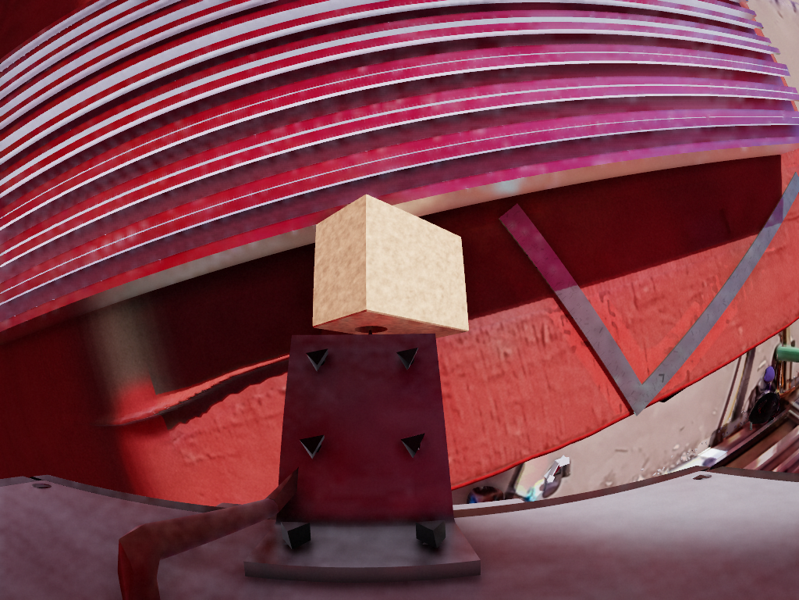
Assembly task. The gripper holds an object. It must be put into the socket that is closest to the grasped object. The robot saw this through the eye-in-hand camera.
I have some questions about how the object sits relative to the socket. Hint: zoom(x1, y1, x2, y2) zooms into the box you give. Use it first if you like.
zoom(320, 270, 420, 370)
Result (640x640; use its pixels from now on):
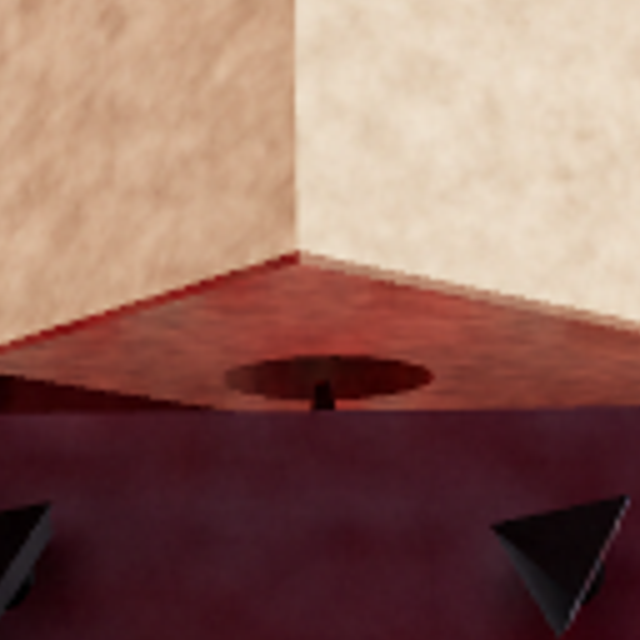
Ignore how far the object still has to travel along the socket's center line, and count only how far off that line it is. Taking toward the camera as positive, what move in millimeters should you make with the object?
-6.0 mm
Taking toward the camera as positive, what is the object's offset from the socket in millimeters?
6.0 mm
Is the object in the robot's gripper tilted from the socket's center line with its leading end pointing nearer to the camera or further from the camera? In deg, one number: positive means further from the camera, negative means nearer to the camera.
12
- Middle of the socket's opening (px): (326,379)
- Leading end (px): (323,378)
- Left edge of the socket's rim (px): (218,380)
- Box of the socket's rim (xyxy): [218, 355, 434, 400]
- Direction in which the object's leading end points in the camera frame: [-0.04, -0.88, 0.47]
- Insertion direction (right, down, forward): [-0.03, -0.96, 0.28]
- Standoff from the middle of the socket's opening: 1.2 mm
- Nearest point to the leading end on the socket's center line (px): (326,396)
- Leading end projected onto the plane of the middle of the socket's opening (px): (323,360)
